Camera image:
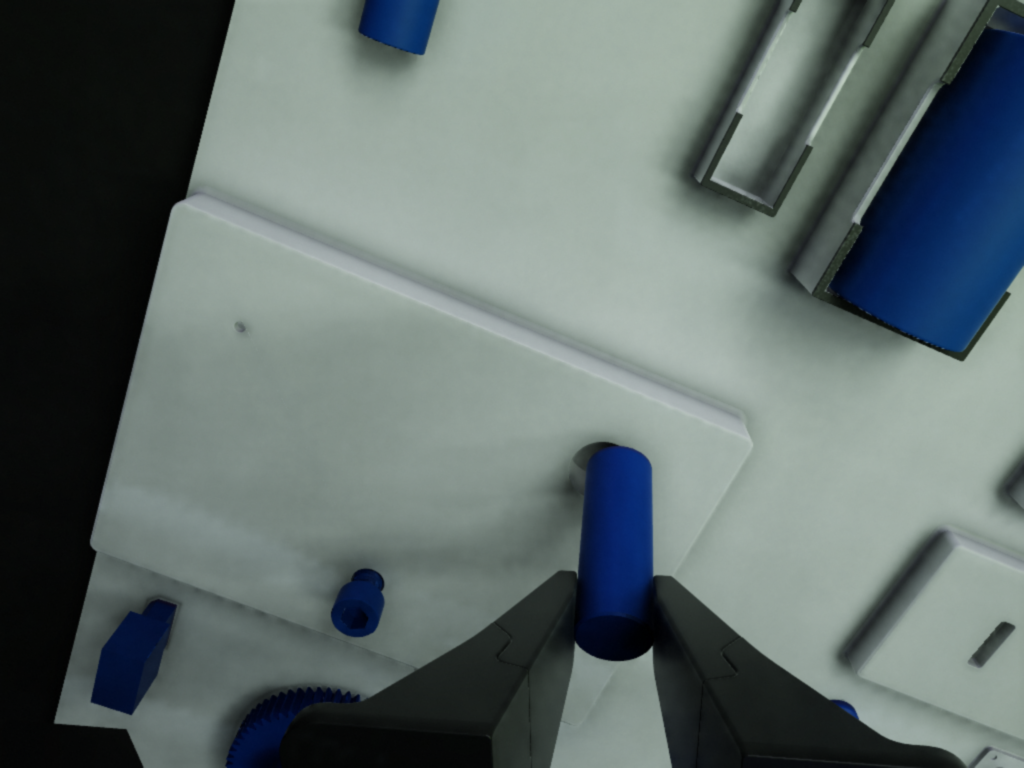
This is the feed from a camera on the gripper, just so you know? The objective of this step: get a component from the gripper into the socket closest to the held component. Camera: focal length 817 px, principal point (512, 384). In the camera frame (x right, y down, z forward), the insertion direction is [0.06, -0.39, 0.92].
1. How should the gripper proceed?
Tilt the component's rear end 6° right and 14° toward the camera, pivoting on its leading end. Shift the component 4.3 mm left and 3.0 mm away from the camera. Then push it straight in.
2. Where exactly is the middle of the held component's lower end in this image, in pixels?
(619, 469)
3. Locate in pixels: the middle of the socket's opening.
(602, 471)
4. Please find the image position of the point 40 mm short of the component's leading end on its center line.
(614, 601)
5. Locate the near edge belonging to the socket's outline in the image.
(598, 442)
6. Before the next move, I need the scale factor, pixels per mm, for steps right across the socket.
4.0
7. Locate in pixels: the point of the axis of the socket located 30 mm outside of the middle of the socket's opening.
(607, 539)
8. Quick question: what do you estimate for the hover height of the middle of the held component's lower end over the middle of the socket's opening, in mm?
4.6 mm
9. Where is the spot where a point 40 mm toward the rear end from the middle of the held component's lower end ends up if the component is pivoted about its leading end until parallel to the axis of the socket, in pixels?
(631, 566)
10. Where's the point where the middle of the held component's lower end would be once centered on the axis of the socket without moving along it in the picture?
(602, 481)
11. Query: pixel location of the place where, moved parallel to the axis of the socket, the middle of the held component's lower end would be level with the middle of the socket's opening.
(617, 460)
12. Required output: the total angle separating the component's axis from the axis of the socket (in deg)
15°
